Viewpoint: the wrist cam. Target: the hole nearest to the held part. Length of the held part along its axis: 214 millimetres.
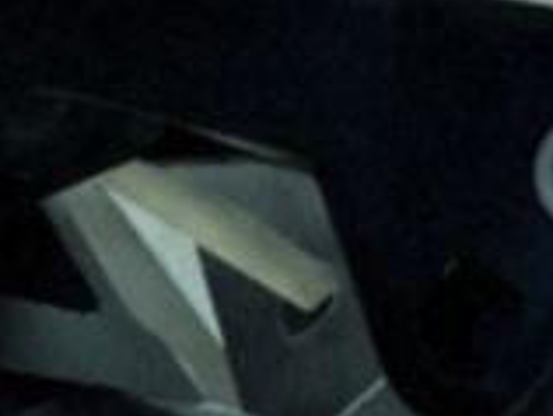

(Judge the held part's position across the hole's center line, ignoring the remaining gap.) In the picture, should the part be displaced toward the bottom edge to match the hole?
Yes
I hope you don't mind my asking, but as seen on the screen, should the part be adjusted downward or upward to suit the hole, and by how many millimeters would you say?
Downward, 2.0 mm
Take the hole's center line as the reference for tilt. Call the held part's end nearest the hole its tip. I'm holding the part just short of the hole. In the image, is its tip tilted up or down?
Down
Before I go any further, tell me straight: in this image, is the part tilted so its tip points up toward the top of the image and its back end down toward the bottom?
No
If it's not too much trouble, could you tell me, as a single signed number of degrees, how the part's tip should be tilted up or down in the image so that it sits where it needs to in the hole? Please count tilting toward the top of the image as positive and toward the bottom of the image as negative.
+3°
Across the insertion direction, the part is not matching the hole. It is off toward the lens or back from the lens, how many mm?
Toward the lens, 5.0 mm.
